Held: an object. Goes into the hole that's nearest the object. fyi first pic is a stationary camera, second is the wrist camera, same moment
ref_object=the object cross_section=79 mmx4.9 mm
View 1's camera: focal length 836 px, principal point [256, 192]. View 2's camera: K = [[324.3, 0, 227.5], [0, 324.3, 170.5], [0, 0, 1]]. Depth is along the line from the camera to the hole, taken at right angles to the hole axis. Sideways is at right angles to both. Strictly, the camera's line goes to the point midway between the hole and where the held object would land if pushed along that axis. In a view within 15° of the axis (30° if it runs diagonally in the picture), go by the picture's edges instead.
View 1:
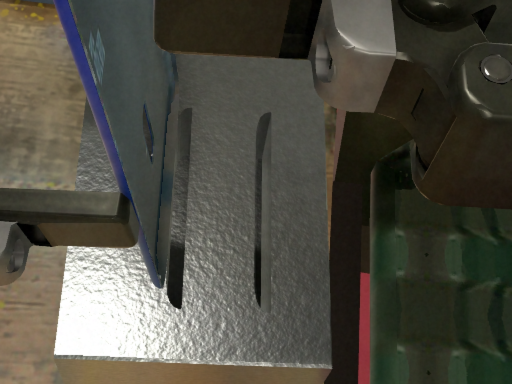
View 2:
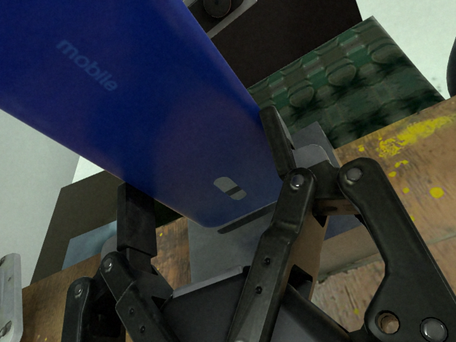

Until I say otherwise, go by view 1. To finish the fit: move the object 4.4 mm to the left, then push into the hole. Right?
Not yet. That move goes the wrong way. Tilt the object's back end 6 degrees to the right, pivoting on its leading end. Shift the object 4.4 mm to the right. Then slide it straight in.
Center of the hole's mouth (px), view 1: [179, 201]
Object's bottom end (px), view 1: [166, 185]
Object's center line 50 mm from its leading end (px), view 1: [149, 110]
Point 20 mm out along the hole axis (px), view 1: [179, 175]
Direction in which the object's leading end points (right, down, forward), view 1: [0.00, 0.42, 0.91]
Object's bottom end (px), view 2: [256, 208]
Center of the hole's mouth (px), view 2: [264, 211]
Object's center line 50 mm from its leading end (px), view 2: [216, 174]
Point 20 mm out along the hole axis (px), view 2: [249, 198]
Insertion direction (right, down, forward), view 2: [0.55, 0.51, 0.66]
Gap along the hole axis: 13.1 mm
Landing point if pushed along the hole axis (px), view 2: [266, 216]
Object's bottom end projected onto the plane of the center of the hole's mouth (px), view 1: [166, 202]
